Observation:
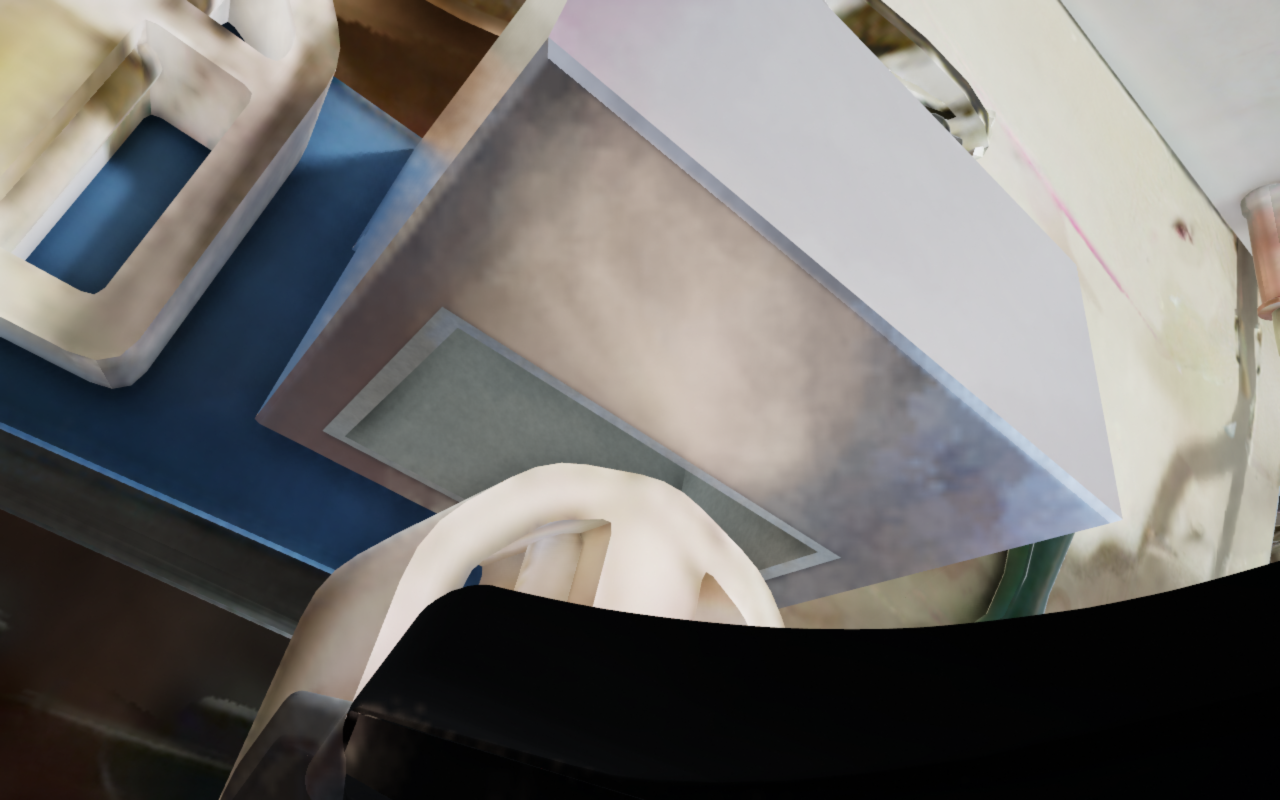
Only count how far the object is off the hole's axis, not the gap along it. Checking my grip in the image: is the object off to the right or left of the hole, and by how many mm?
Right, 3.4 mm
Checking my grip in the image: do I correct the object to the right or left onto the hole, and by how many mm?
Left, 3.4 mm
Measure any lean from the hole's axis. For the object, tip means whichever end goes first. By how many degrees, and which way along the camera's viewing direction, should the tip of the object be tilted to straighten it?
5° away from the camera
